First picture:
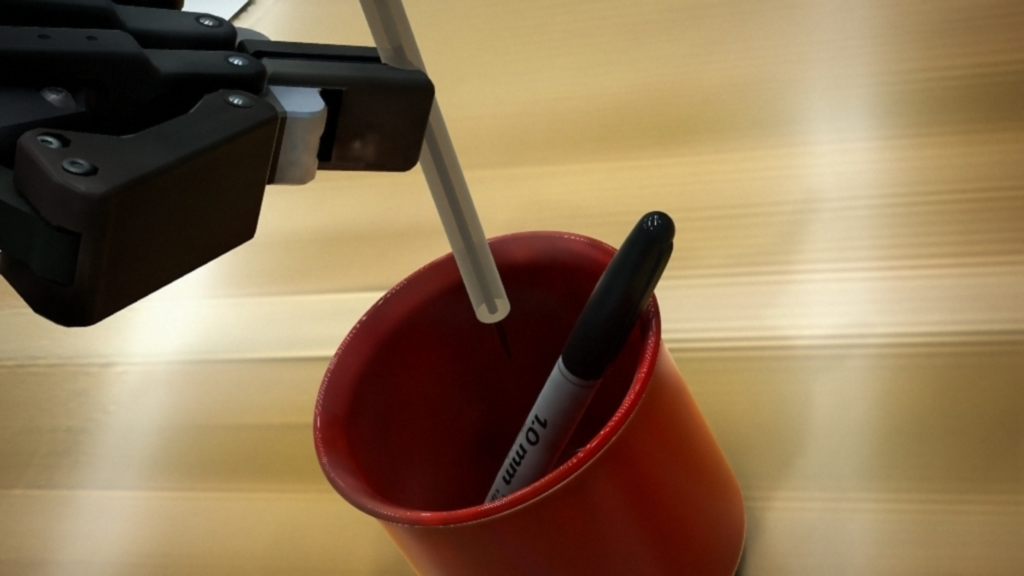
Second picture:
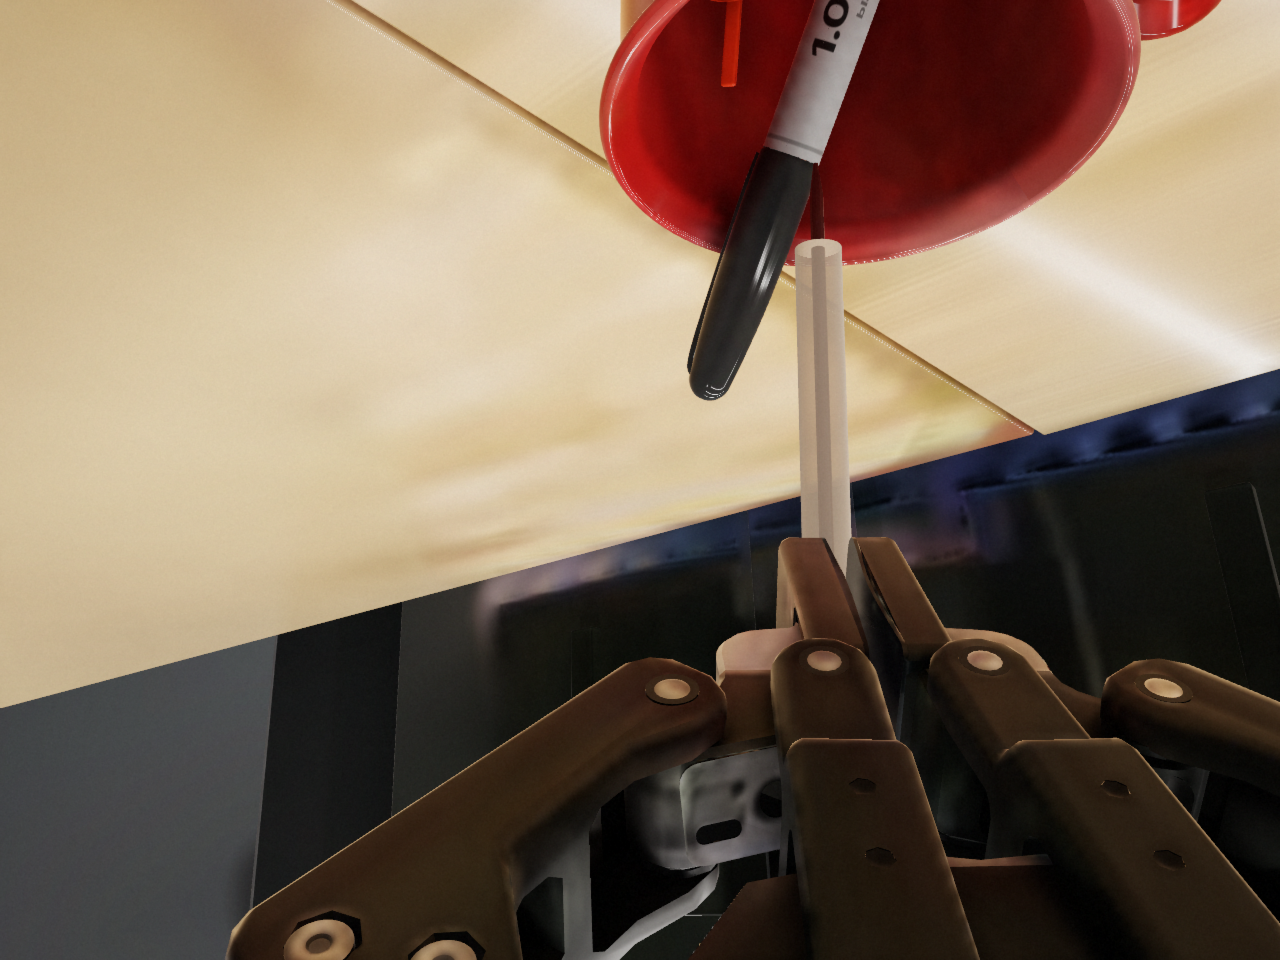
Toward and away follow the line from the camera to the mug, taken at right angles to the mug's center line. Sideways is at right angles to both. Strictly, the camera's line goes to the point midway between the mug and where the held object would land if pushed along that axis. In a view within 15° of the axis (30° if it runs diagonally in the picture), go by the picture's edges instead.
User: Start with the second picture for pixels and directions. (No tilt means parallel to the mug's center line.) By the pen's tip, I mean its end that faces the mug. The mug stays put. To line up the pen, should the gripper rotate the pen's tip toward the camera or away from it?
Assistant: Rotate the tip 8° away from the camera.

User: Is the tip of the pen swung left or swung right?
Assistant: It's swung right.

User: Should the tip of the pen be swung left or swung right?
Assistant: It should be swung left.

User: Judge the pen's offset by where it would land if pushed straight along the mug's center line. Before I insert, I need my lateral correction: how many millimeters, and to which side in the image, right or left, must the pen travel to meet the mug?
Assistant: 8 mm, right

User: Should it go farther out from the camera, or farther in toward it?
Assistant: Farther in toward the camera, 5 mm.

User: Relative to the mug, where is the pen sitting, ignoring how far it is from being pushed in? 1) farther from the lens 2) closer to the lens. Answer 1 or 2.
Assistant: 1
